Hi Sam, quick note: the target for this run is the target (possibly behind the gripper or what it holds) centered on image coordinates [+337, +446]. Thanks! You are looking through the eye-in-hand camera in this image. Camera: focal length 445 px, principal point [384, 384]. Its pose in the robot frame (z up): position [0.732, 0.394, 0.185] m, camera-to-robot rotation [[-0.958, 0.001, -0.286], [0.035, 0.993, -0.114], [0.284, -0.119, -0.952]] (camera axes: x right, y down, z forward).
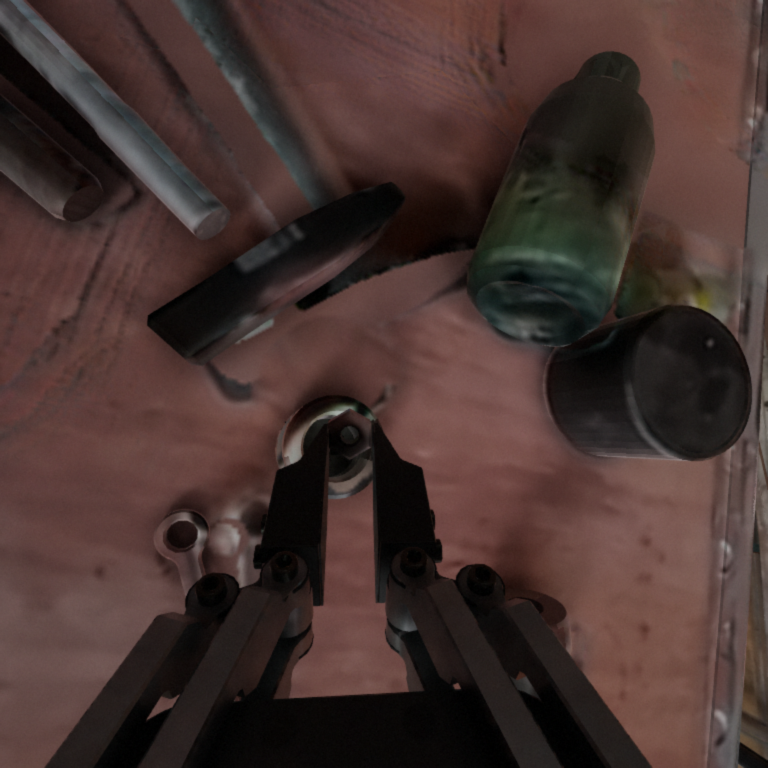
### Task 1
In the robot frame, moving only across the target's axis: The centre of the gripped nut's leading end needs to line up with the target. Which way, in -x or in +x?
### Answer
+x

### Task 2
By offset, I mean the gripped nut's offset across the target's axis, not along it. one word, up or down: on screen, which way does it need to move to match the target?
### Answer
down

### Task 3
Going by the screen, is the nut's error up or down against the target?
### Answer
The error is up on the screen.

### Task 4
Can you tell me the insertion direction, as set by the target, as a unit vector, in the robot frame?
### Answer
[0.00, 0.00, -1.00]

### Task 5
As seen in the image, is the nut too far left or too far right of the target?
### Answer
Too far right

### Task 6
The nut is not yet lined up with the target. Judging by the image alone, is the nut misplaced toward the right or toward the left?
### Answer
Toward the right

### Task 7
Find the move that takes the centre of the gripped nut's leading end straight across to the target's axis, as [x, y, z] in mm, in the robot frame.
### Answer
[2.5, 5.2, 0.0]

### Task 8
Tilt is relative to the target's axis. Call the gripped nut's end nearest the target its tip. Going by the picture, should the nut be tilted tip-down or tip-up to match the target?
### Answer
tip-down

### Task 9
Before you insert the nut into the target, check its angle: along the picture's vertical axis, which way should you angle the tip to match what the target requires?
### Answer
Down

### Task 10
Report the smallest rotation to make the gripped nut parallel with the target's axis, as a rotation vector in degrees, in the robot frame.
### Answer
[9, -12, 0]

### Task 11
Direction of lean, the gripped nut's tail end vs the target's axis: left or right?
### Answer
left
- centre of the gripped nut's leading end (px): [349, 431]
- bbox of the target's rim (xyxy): [302, 411, 370, 481]
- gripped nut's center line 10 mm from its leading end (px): [349, 435]
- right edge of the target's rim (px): [370, 446]
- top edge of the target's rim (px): [337, 411]
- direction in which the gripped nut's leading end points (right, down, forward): [-0.07, -0.03, 1.00]

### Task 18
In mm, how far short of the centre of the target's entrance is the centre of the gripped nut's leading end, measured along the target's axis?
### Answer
Hard to tell from nearly end-on: about 8 to 25 mm. A look from the side would settle it.
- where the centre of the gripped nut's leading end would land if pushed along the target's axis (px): [343, 431]
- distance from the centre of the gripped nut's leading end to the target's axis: 5.8 mm
